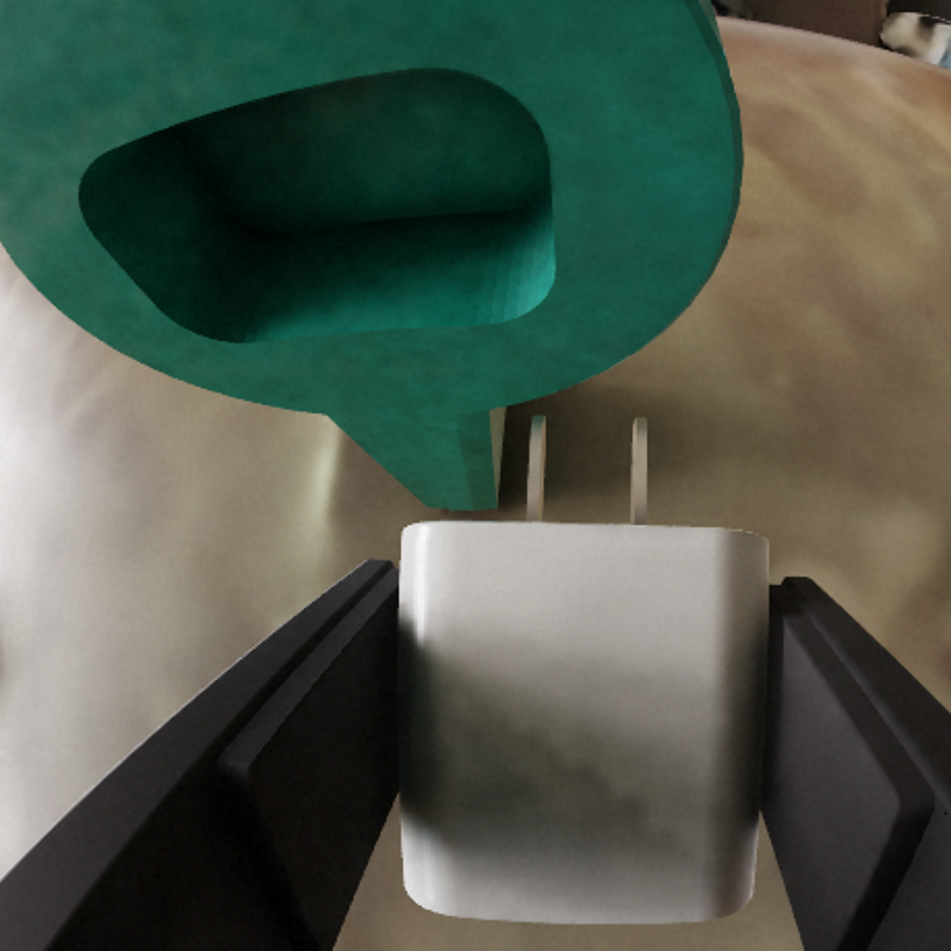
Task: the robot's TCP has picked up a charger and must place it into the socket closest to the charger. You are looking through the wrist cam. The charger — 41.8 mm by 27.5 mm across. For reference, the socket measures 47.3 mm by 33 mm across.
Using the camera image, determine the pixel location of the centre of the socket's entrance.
(305, 237)

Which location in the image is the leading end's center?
(589, 417)

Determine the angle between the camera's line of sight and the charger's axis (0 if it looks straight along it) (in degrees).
70.9°

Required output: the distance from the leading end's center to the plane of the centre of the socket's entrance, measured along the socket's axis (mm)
4.7 mm

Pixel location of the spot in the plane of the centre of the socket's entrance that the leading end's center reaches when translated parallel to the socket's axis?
(590, 385)

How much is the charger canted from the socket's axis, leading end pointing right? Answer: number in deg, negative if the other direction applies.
-1.9

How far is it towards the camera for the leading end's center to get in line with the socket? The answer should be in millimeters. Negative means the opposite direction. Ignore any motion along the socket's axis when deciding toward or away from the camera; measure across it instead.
21.6

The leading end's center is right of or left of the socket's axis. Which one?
right

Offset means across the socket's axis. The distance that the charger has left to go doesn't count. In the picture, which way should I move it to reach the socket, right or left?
left

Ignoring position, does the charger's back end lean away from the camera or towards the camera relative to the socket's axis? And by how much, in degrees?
away, 8.4°
